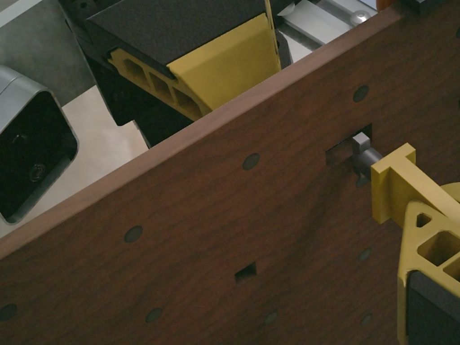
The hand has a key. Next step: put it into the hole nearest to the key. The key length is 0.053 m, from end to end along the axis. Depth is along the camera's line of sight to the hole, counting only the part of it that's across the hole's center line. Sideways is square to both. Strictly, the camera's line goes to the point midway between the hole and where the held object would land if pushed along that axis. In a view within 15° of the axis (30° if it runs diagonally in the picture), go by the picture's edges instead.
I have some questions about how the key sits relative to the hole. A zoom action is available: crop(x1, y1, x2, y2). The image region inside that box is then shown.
crop(300, 100, 420, 220)
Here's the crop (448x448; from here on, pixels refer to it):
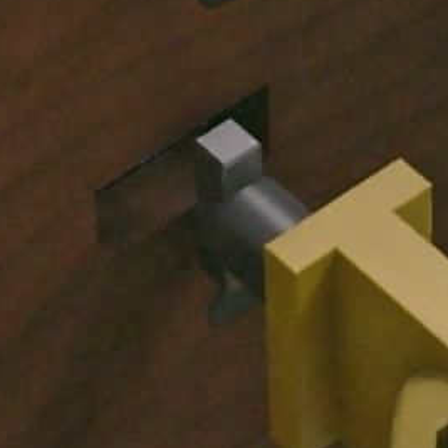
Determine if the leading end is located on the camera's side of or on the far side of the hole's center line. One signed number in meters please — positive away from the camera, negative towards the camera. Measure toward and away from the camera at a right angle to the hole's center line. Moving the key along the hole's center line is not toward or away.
0.0027
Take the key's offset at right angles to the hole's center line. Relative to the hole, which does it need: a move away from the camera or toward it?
toward
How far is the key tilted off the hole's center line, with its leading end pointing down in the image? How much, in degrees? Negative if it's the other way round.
0
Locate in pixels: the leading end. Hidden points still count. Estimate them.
[214, 192]
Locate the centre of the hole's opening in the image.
[182, 173]
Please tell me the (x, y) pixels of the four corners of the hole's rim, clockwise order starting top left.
[94, 192], [267, 83], [268, 155], [98, 263]
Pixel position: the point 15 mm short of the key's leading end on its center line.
[334, 300]
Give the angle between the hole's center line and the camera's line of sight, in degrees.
59
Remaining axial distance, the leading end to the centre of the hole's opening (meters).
0.0018 m
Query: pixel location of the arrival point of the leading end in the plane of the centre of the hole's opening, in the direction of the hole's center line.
[200, 180]
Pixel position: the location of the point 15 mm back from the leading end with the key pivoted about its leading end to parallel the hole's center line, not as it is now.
[334, 301]
